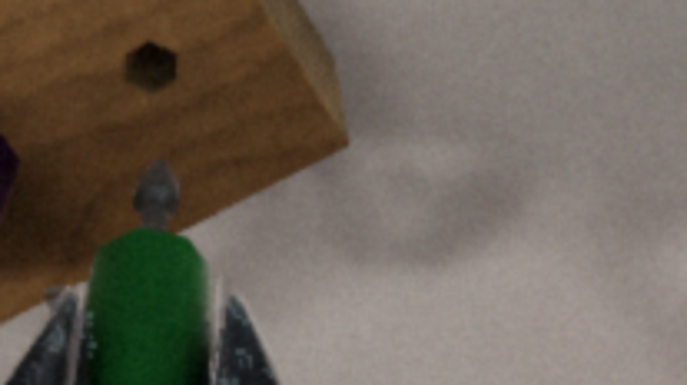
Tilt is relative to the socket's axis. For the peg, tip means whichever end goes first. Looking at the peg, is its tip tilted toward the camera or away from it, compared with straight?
toward
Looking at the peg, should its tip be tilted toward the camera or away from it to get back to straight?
away
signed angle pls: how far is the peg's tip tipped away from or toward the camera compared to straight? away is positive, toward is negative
-7°
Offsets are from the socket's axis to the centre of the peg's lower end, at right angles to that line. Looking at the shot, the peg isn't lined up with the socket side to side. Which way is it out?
Right
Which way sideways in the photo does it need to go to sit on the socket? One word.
left
